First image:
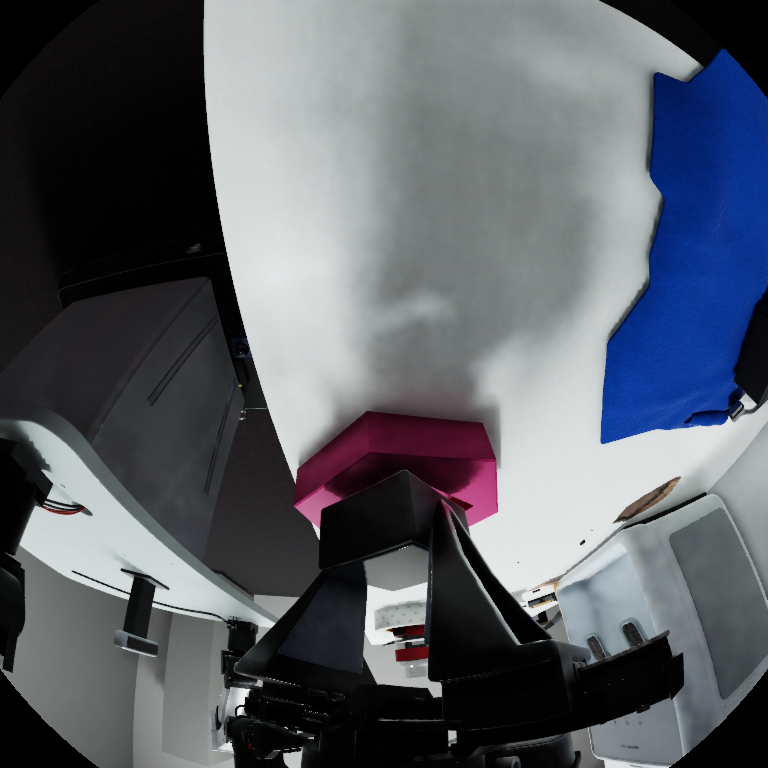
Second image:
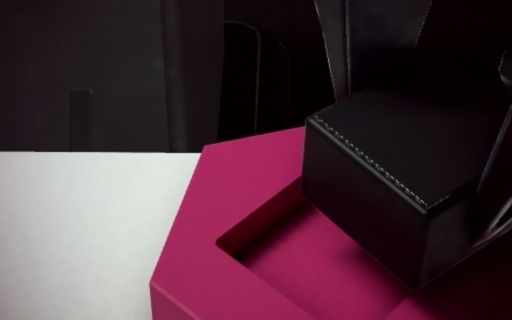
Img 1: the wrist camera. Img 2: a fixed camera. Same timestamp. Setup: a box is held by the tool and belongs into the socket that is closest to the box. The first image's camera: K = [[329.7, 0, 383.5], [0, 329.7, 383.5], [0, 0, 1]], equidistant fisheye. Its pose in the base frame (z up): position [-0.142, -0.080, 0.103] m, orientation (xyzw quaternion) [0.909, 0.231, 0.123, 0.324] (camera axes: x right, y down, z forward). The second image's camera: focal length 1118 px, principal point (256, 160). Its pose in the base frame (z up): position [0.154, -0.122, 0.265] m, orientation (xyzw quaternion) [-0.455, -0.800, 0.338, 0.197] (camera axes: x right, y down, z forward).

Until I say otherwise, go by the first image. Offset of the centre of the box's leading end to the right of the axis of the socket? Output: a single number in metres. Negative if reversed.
-0.0045
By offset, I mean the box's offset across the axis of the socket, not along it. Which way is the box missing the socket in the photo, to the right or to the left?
It's missing it to the left.
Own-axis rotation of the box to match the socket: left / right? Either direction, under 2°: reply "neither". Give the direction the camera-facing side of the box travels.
Left
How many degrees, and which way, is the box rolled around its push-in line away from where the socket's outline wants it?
8° clockwise.
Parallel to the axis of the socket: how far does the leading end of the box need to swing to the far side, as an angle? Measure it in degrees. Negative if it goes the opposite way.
-1
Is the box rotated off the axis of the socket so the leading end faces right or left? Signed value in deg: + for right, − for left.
1
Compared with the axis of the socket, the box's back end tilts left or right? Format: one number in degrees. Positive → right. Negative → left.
-1
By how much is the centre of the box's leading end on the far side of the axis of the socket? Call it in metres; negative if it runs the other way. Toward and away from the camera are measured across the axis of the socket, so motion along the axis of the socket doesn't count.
-0.0212
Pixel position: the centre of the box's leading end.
(395, 510)
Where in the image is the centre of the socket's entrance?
(404, 513)
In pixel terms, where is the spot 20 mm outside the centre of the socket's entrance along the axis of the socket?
(409, 548)
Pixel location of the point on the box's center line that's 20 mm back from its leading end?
(398, 549)
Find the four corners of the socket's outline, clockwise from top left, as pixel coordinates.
(332, 518), (404, 474), (474, 505), (404, 540)
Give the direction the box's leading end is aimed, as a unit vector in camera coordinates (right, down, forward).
[-0.06, -0.63, 0.77]
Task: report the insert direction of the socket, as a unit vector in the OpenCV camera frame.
[-0.07, -0.65, 0.76]
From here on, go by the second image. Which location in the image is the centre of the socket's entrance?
(344, 239)
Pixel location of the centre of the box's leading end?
(416, 204)
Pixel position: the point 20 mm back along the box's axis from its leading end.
(425, 153)
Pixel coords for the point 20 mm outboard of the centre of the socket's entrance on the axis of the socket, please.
(348, 190)
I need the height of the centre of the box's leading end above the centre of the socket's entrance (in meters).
0.0081
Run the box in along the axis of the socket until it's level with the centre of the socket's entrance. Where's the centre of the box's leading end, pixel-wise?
(413, 223)
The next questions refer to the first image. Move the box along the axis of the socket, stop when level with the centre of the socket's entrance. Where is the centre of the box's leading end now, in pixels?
(393, 495)
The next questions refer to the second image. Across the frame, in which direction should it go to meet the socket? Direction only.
left
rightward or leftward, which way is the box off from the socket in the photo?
rightward
